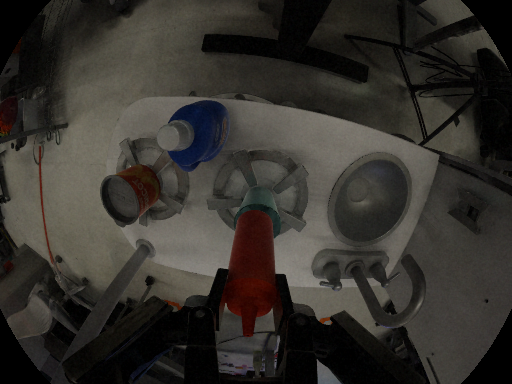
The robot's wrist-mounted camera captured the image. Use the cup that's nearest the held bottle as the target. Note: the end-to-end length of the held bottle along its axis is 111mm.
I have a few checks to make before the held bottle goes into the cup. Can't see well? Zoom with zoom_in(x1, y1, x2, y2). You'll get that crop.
zoom_in(150, 164, 370, 384)
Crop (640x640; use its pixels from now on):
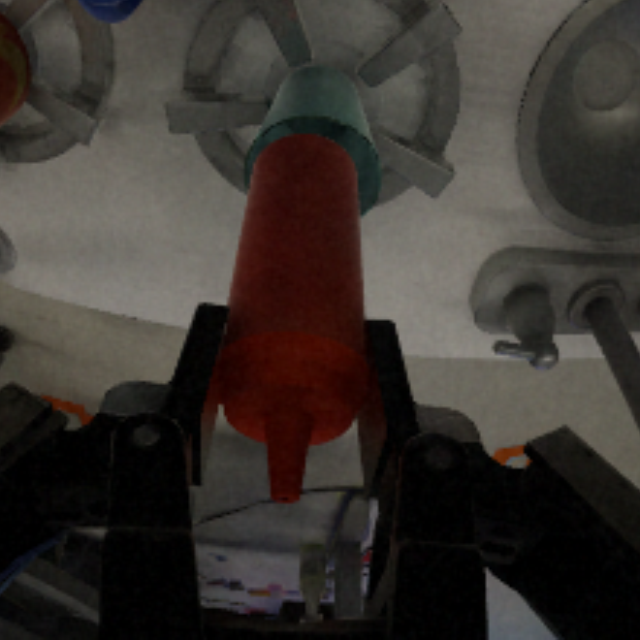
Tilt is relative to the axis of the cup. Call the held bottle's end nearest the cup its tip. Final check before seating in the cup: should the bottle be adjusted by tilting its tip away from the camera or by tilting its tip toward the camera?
It should be adjusted by tilting its tip 3.3° away from the camera.
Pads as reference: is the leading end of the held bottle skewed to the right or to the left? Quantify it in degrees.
Right, 0.5 degrees
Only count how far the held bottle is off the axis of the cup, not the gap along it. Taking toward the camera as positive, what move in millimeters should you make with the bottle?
-5.4 mm
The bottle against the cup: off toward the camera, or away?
toward the camera
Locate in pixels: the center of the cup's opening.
(312, 178)
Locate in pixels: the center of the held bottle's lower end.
(304, 177)
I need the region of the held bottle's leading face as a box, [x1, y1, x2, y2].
[252, 131, 357, 218]
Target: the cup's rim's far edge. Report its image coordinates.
(308, 232)
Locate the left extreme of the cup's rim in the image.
(245, 173)
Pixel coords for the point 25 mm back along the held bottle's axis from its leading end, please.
(301, 223)
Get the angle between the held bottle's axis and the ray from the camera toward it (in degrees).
34.1 degrees
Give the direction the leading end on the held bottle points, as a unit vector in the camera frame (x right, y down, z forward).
[0.03, -0.41, 0.91]
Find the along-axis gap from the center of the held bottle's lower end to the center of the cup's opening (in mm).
8.5 mm
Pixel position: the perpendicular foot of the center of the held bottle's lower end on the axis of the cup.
(311, 191)
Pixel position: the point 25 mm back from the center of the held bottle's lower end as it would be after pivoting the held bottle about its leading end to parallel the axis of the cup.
(301, 220)
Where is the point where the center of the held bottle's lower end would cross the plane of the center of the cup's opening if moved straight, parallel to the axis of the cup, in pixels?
(305, 164)
